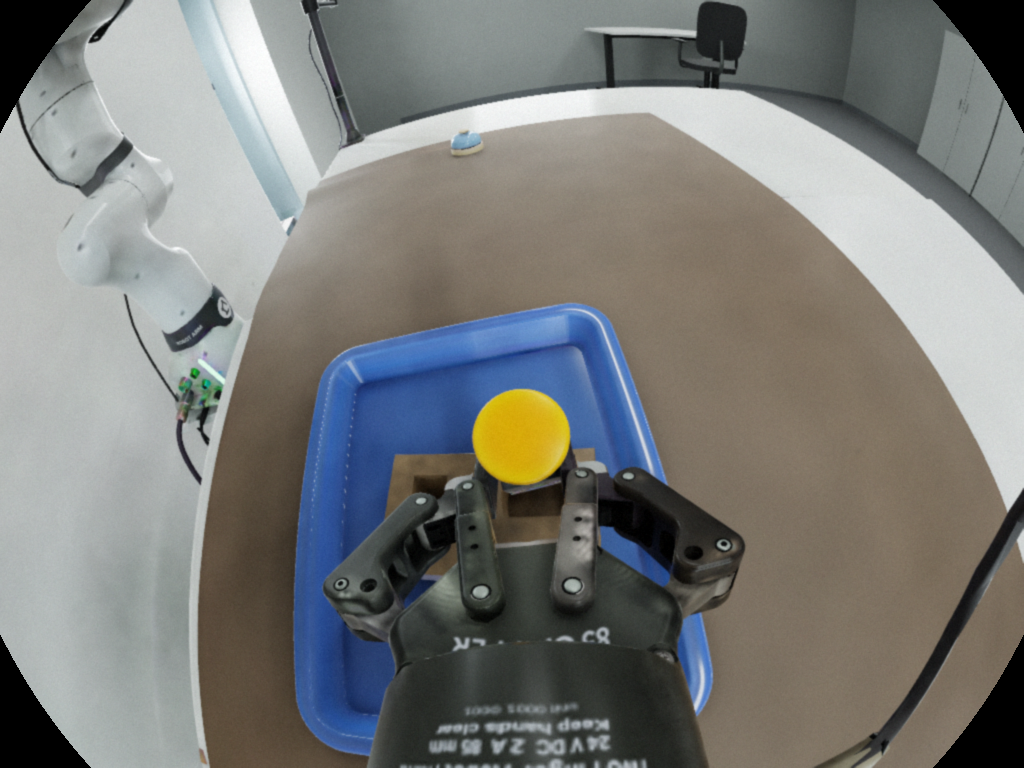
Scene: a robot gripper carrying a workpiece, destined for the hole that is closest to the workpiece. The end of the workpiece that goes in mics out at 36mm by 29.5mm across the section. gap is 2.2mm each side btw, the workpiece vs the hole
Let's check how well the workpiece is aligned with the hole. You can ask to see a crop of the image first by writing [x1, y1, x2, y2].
[360, 270, 650, 560]
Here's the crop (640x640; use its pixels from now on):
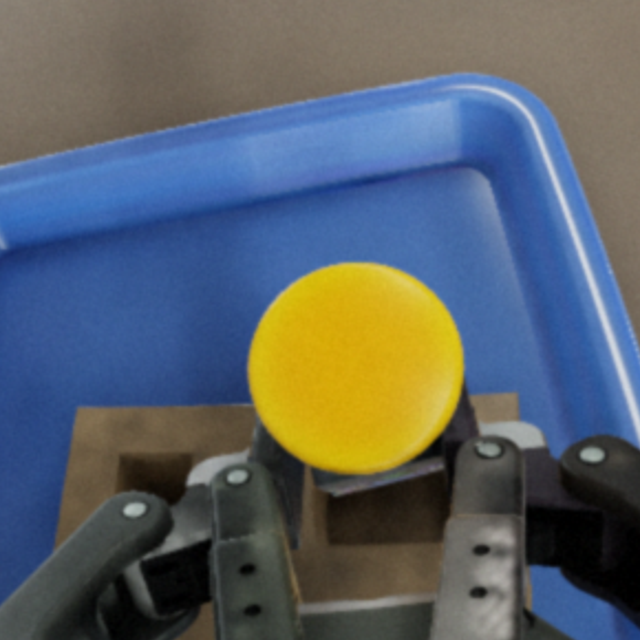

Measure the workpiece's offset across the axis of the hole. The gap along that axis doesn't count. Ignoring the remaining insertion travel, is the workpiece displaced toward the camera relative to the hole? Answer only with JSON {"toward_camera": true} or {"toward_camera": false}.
{"toward_camera": false}

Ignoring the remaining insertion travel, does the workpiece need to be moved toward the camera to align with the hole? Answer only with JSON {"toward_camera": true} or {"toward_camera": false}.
{"toward_camera": true}

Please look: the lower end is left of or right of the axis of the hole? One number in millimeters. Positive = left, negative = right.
-4

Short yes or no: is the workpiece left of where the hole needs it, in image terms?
No

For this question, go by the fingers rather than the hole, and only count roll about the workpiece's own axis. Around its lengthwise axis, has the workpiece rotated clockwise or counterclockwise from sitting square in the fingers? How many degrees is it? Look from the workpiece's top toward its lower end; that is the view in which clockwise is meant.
counterclockwise, 8°

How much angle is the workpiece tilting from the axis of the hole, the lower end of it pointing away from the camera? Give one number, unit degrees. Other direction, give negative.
15

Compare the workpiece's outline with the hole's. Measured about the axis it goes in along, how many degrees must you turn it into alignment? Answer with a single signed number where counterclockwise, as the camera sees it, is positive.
-13 degrees
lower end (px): [382, 429]
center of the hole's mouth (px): [381, 487]
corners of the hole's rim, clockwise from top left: [313, 435], [451, 429], [455, 541], [309, 545]
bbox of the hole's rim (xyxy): [309, 429, 455, 545]
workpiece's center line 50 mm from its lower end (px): [366, 393]
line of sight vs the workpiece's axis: 9°
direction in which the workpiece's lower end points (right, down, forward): [0.12, 0.35, 0.93]
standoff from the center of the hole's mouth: 27 mm
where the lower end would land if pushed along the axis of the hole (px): [392, 467]
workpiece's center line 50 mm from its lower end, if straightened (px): [358, 334]
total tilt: 15°
